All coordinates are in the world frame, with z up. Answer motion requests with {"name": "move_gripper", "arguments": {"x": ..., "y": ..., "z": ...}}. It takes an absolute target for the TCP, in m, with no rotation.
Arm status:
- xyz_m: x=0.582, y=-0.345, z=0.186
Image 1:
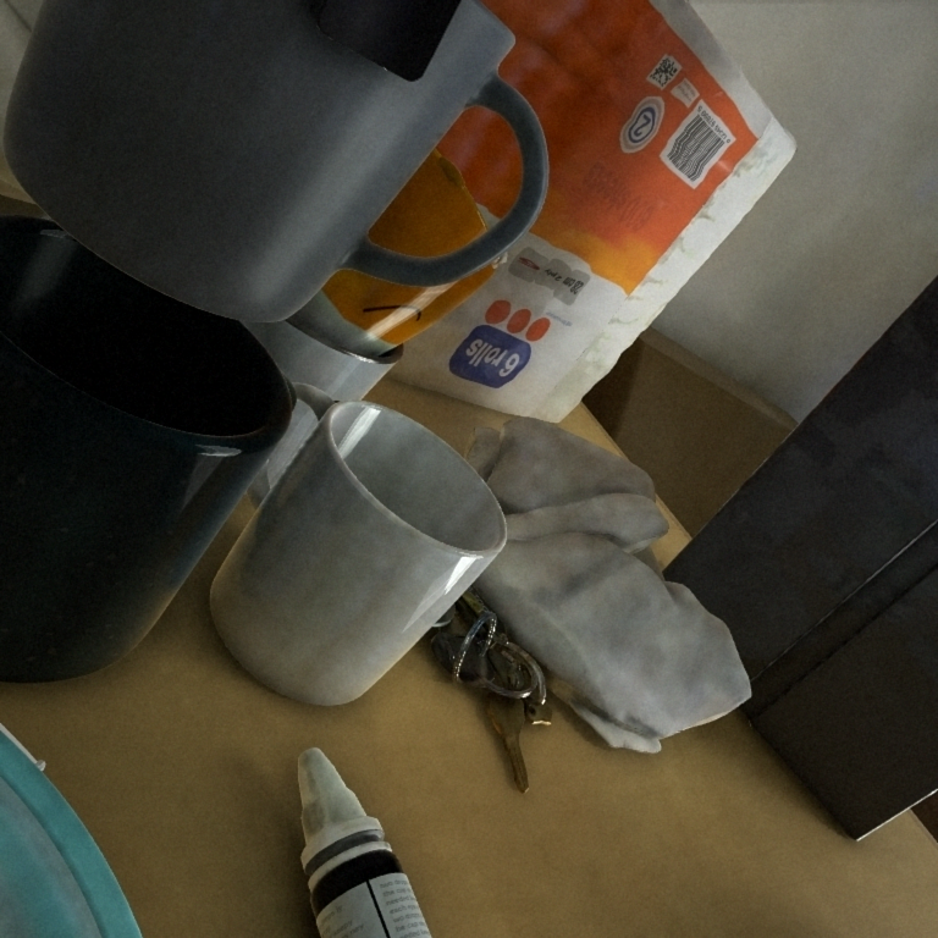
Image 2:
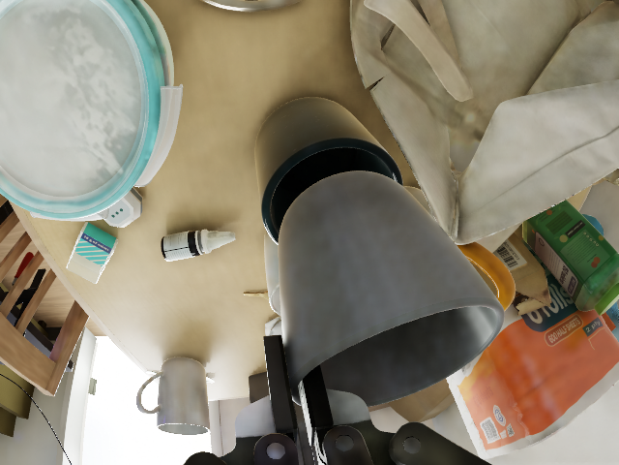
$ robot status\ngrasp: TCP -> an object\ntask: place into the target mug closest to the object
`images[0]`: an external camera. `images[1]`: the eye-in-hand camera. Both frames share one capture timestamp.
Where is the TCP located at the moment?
x=0.582, y=-0.345, z=0.186
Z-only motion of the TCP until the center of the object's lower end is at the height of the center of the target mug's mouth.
{"name": "move_gripper", "arguments": {"x": 0.582, "y": -0.345, "z": 0.156}}
